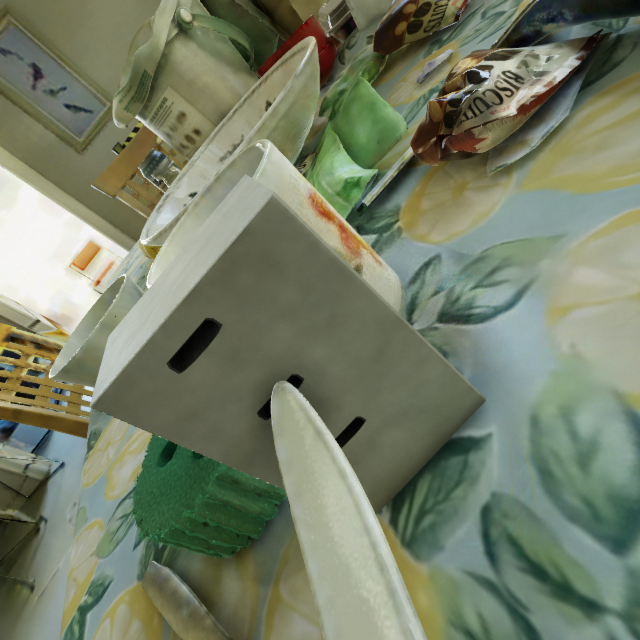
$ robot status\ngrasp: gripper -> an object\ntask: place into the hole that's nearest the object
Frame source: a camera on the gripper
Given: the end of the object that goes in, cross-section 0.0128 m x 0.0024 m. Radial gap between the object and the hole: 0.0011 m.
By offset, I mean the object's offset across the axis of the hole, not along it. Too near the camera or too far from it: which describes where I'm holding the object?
Too near the camera.
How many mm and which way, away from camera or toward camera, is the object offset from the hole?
7 mm toward the camera.
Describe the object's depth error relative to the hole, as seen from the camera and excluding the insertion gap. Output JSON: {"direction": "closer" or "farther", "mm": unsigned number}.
{"direction": "closer", "mm": 7}
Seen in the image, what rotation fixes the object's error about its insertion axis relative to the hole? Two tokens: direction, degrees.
anticlockwise 6
